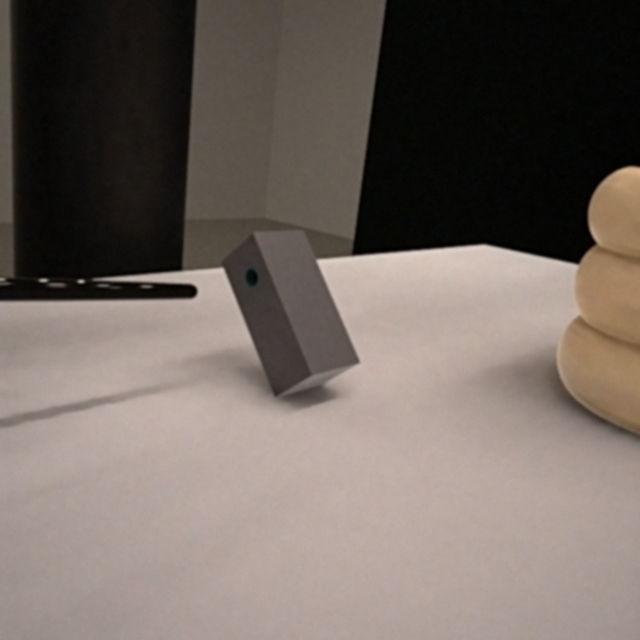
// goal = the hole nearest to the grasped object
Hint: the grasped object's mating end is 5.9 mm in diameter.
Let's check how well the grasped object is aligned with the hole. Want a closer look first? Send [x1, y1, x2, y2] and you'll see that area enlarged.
[120, 180, 300, 360]
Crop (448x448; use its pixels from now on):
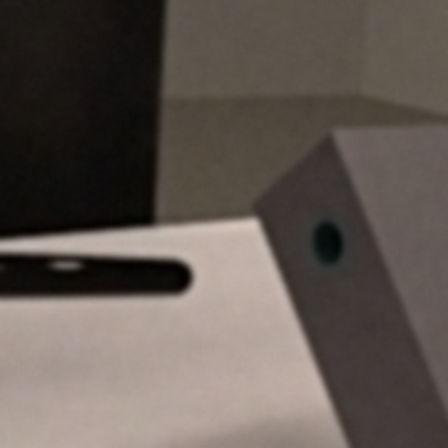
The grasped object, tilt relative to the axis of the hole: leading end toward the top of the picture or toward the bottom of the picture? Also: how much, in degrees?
6 deg down
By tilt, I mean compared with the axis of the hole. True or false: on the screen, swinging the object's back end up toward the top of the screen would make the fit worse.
True
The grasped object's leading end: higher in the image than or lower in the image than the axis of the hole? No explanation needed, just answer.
lower
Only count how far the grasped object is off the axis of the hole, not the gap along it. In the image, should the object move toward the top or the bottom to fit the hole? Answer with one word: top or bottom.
top
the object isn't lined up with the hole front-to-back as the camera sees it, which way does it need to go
back, away from the camera
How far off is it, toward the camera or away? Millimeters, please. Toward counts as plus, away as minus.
+1.8 mm
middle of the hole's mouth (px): (327, 243)
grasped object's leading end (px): (190, 277)
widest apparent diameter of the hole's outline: 46 px
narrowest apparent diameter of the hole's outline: 30 px
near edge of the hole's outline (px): (342, 241)
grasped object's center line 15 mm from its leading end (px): (100, 276)
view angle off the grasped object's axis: 52 deg
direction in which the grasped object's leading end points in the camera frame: [0.67, -0.02, 0.75]
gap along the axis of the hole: 27.8 mm
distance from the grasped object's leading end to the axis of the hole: 3.4 mm
